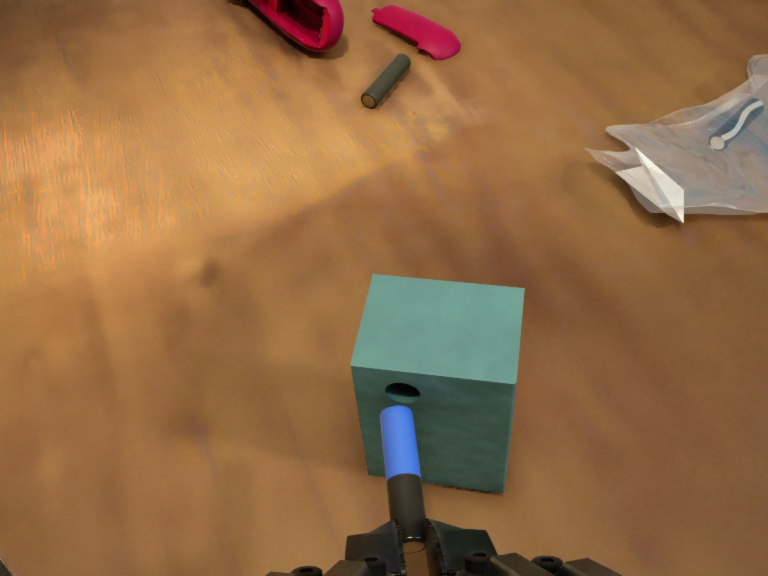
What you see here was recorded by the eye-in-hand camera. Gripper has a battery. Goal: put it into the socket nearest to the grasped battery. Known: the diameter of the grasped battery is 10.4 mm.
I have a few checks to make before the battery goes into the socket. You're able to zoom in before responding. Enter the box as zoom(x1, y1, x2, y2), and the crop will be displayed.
zoom(300, 350, 480, 530)
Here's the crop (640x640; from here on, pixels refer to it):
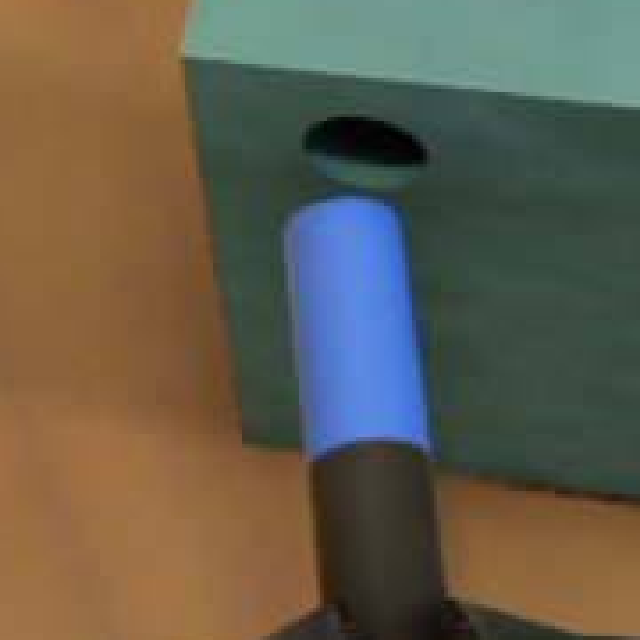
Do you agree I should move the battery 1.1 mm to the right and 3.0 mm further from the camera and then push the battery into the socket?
No. That move goes the wrong way. Swing the battery's tail end 15° to the left, pivoting on its leading end. Move the battery 1.1 mm to the right and 3.0 mm nearer to the camera. Then slide it straight in.
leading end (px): (340, 215)
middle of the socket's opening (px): (365, 153)
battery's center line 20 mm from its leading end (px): (363, 420)
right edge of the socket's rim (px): (428, 166)
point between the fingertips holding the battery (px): (392, 635)
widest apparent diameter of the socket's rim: 128 px
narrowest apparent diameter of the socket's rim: 69 px
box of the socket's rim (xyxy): [302, 116, 428, 188]
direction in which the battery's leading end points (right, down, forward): [-0.09, -0.76, 0.65]
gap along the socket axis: 5.0 mm
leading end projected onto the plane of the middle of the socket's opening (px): (350, 168)
